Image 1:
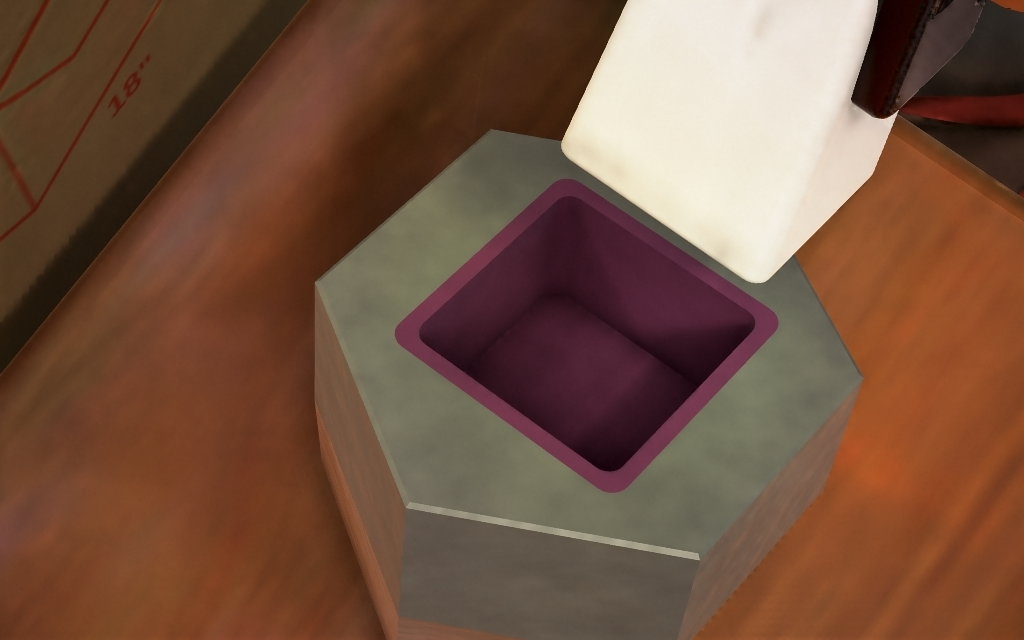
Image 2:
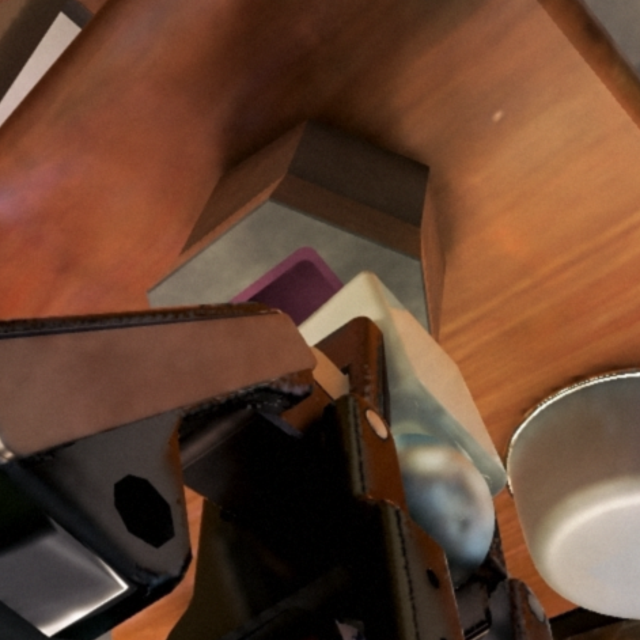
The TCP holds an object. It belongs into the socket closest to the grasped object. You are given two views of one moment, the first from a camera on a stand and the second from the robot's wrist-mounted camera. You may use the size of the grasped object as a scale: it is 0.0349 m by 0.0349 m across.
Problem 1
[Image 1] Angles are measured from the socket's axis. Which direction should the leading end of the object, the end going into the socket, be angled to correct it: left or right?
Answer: right

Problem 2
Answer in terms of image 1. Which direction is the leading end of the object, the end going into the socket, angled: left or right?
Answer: left

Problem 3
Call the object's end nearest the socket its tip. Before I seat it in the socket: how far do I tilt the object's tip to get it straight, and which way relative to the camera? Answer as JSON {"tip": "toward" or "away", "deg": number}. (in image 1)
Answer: {"tip": "away", "deg": 7}

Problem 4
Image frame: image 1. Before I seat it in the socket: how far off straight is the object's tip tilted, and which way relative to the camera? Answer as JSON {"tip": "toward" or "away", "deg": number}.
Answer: {"tip": "toward", "deg": 7}

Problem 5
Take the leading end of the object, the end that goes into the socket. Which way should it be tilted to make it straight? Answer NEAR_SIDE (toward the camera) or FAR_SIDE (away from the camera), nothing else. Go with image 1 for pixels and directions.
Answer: FAR_SIDE

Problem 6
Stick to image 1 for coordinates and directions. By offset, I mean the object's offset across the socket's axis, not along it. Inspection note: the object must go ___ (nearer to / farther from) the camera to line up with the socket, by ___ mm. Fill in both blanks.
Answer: Nearer to, 13.6 mm

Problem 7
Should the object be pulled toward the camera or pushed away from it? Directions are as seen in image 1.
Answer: pulled

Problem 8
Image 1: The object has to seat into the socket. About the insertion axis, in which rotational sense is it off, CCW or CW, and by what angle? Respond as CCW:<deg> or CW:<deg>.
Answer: CCW:2

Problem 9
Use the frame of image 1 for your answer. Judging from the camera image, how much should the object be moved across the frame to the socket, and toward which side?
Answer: 13.5 mm toward the left
